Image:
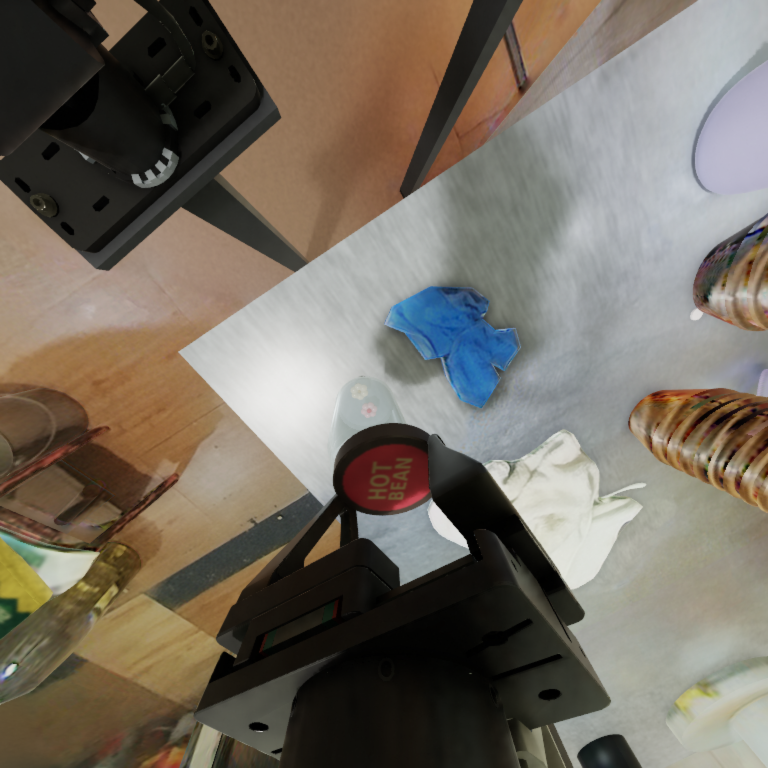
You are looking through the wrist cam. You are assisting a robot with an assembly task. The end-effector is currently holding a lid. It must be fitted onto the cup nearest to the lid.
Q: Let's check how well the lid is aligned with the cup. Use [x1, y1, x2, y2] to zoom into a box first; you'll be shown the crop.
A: [250, 390, 470, 610]
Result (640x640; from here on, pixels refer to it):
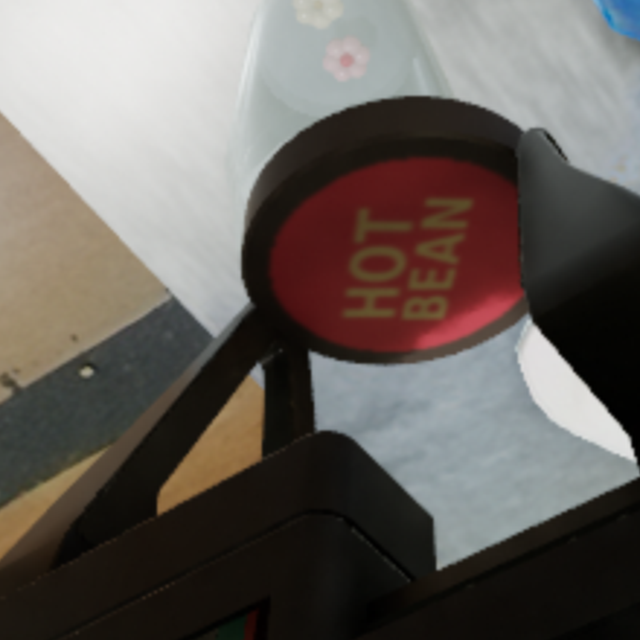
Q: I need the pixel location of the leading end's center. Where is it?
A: [402, 221]
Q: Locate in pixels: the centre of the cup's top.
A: [357, 226]
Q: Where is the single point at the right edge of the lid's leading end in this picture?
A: [555, 196]
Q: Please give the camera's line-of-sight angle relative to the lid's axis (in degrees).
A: 47 degrees
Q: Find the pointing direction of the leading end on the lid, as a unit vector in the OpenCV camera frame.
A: [-0.11, -0.47, 0.88]
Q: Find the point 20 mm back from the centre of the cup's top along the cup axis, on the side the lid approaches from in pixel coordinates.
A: [364, 283]
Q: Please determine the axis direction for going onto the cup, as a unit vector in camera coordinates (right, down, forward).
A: [-0.12, -0.30, 0.95]
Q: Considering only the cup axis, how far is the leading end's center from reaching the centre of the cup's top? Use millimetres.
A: 11 mm
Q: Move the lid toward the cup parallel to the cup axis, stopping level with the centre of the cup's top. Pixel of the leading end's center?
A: [396, 192]
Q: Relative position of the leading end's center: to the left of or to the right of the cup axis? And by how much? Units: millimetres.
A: right, 11 mm
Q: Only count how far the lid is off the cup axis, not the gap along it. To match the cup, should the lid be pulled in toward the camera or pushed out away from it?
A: Pushed out
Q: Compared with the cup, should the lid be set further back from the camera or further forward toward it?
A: Further back
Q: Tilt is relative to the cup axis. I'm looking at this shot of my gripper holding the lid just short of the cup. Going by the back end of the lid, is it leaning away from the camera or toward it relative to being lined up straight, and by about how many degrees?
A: Away from the camera, 10°
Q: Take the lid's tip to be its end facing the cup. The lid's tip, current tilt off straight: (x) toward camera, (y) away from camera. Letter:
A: x
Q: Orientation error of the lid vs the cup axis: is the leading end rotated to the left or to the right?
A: right
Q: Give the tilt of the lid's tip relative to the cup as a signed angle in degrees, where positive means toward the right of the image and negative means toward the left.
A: +2°
